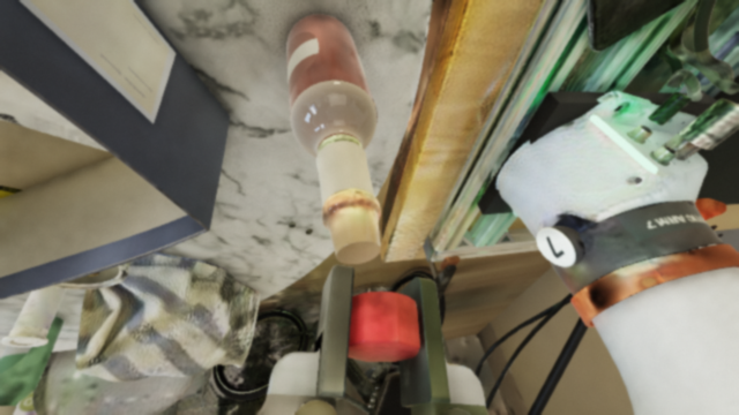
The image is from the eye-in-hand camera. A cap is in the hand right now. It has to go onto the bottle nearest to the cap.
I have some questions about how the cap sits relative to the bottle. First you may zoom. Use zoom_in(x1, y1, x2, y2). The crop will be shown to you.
zoom_in(270, 160, 470, 360)
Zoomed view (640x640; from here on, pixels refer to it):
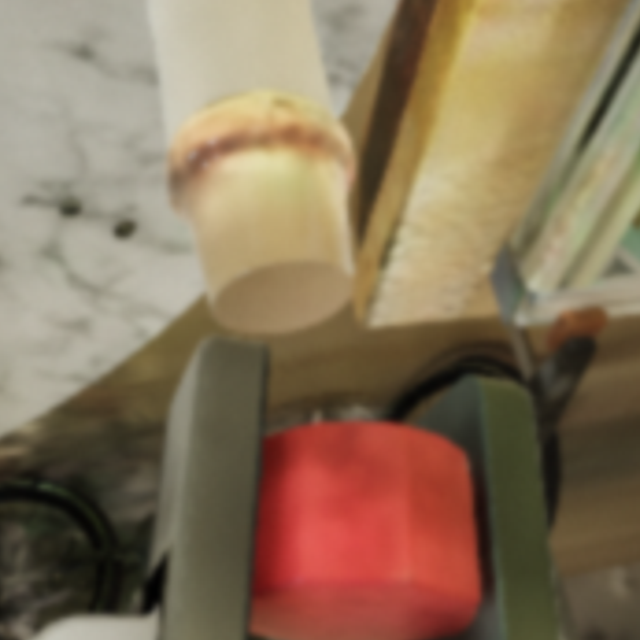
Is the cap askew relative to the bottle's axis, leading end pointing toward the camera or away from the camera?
Away
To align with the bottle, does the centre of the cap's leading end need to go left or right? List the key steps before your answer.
Leading end at [352, 469], bottle at [283, 299]
Gap along the axis ≈ 24.7 mm
Pushed straight on, it lands at [310, 270]
Its miss has a component of 32.0 px right
Scale that way ≈ 8.14 px/mm
Offset = 32.0 / 8.14 = 3.9 mm
So: Left
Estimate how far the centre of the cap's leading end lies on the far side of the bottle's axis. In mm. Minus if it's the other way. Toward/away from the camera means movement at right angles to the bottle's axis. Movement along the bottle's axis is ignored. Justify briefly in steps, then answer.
Leading end at [352, 469], bottle at [283, 299]
Gap along the axis ≈ 24.7 mm
Pushed straight on, it lands at [310, 270]
Its miss has a component of 23.8 px toward the camera
Scale that way ≈ 4.02 px/mm
Offset = 23.8 / 4.02 = 5.9 mm
So: -5.9
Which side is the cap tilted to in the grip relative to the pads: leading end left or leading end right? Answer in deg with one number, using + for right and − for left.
0
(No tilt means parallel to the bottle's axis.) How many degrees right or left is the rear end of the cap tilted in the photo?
11° left.
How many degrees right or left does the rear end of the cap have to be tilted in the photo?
11° right.
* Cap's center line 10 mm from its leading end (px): [353, 568]
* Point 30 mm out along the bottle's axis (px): [329, 544]
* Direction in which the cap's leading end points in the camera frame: [0.01, -0.77, 0.63]
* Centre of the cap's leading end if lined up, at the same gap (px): [320, 494]
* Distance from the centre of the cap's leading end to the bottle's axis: 7.1 mm
